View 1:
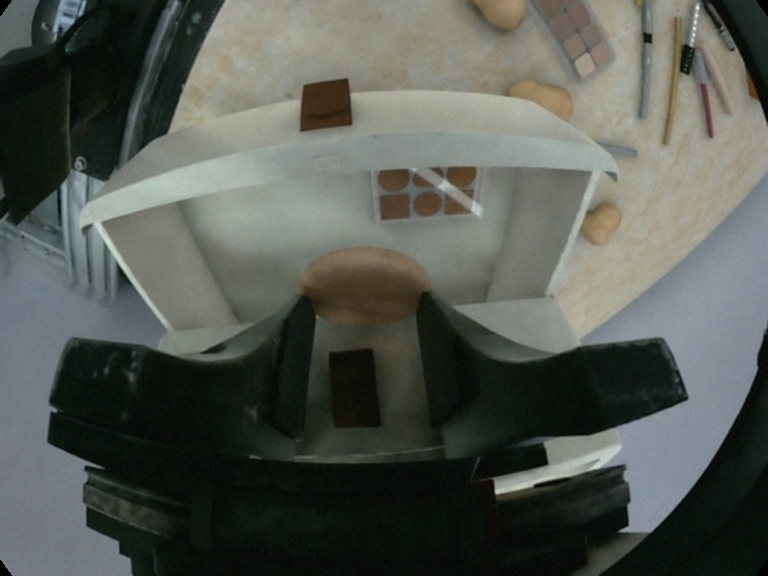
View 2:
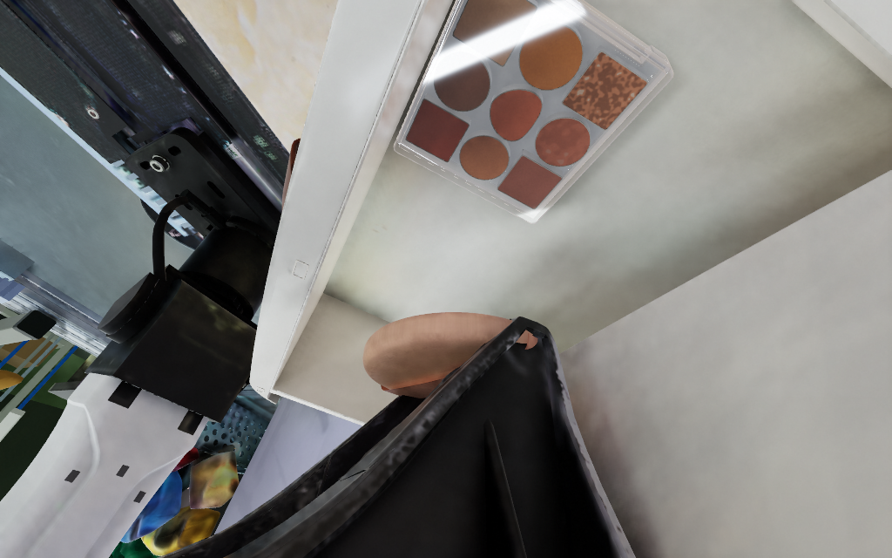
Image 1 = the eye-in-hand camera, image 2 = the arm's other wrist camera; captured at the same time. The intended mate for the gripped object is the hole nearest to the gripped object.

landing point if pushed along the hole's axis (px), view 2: (462, 323)
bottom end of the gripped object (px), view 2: (457, 350)
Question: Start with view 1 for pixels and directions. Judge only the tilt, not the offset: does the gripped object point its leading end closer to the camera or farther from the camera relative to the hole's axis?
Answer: closer
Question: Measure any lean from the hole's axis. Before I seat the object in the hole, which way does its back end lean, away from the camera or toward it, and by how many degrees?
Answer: Away from the camera, by 12 degrees.
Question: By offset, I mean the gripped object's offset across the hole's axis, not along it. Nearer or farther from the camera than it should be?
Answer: farther
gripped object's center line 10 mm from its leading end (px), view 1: (365, 303)
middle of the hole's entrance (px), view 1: (342, 258)
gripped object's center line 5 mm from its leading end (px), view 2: (457, 365)
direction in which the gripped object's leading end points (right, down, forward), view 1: [-0.04, -0.86, 0.51]
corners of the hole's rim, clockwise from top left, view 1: (100, 221), (593, 171), (544, 295), (172, 329)
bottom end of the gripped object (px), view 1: (365, 283)
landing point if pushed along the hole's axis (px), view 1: (364, 267)
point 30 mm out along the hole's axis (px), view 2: (411, 408)
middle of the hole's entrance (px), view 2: (432, 326)
